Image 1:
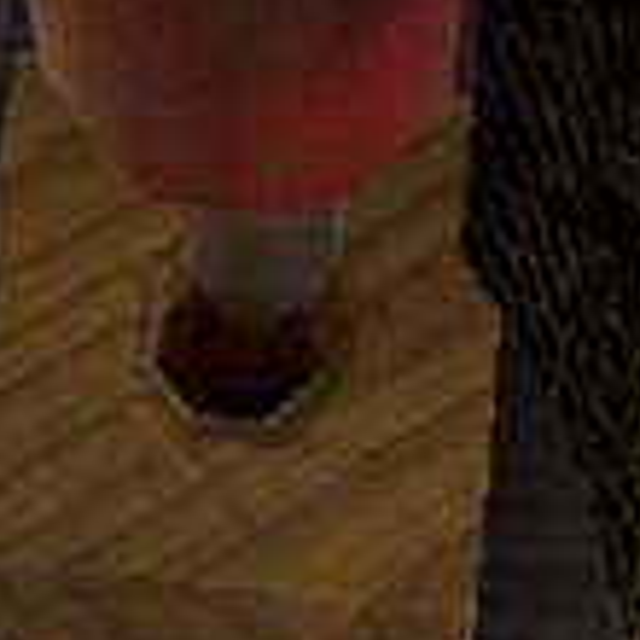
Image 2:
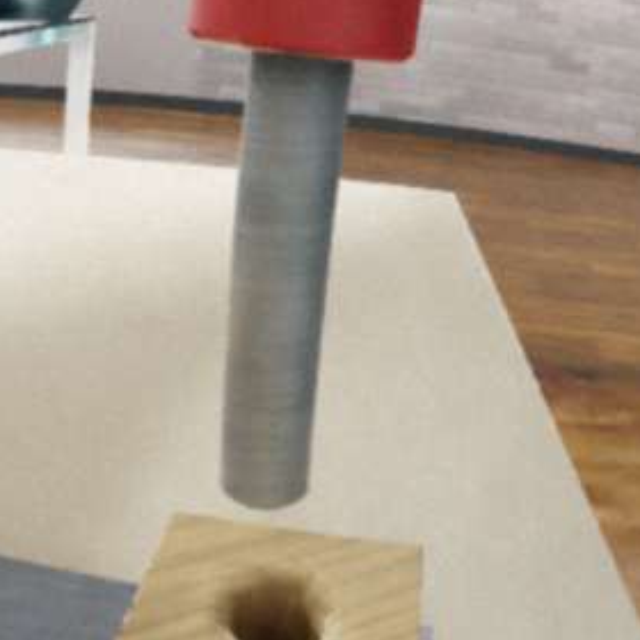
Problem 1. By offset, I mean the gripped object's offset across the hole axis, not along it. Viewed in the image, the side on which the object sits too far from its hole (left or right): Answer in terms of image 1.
Right
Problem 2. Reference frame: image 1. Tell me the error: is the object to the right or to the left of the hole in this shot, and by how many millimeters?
To the right, 1.8 millimeters
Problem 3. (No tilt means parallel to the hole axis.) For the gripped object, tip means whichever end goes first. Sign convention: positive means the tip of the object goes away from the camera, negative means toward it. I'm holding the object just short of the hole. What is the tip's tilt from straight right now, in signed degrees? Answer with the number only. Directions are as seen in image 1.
2.9
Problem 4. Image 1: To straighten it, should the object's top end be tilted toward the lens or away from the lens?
Away from the lens, 2.9 degrees.
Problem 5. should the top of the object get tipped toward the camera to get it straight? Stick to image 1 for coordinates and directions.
no
